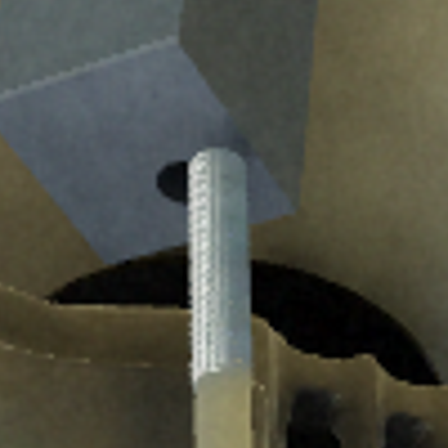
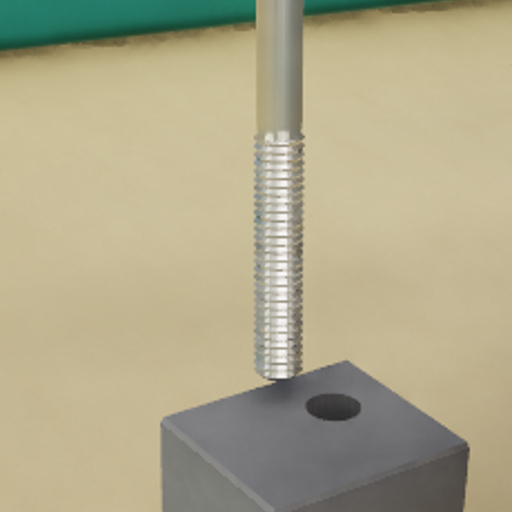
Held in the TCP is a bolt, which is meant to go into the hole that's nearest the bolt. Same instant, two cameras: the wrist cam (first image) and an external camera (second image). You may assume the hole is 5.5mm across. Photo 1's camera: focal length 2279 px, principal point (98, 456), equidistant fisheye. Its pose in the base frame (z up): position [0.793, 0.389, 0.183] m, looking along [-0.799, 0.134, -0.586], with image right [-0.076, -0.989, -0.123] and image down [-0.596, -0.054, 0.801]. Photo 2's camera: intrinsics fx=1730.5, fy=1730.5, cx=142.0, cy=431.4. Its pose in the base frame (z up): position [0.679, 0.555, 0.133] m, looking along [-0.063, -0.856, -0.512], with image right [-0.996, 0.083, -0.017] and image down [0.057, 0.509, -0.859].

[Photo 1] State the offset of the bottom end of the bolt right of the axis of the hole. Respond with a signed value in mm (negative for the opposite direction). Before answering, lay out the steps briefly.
Leading end at (217, 162), hole at (187, 183)
Gap along the axis ≈ 2.2 mm
Pushed straight in, it lands at (219, 143)
Its miss has a component of 27.1 px right
Scale that way ≈ 11.62 px/mm
Offset = 27.1 / 11.62 = 2.3 mm
Answer: 2.3

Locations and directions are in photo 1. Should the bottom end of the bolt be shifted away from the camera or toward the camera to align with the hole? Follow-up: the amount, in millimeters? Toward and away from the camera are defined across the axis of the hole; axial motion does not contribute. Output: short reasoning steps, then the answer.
Photo 1: leading end at (217, 162), hole at (187, 183)
Photo 2: leading end at (278, 375), hole at (333, 406)
Let g be the gap along the axis, d the offset away from photo 1's camera, and s the offset to the right in photo 1
s ≈ 2.3 mm
In photo 1 it looks -2.1 mm out along the axis: 0.73 g + 0.68 d - 0.01 s = -2.1
In photo 2 it looks -5.6 mm across the axis (right is positive): 1.0 d - 0.07 s = -5.6
Solving: g = 2.2 mm, d = -5.4 mm
Answer: Away, 5.4 mm

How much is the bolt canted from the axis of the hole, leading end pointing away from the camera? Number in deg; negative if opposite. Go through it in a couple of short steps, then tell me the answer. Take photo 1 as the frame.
If it were straight, the bolt would be seen about 46° from end-on
It's seen about 46° from end-on
Its rear end leans 46 - 46 = 0°
Answer: 0

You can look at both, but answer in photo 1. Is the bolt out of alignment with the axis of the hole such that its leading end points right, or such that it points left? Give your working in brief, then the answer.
Leading end at (217, 162)
20 mm back along its center line: (221, 344)
If it were straight, that would be at (194, 344)
The difference has a component of 26.6 px right
At about 12.67 px/mm, that's 26.6 / 12.67 = 2.1 mm
Its rear end leans asin(2.1 / 20) = 6° that way, so its leading end points left
Answer: Left
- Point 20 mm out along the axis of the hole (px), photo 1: (163, 361)
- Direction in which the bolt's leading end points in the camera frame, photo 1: [0.02, -0.80, 0.60]
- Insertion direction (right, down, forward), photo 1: [0.12, -0.80, 0.59]
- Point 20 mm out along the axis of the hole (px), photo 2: (342, 219)
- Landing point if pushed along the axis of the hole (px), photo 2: (277, 394)
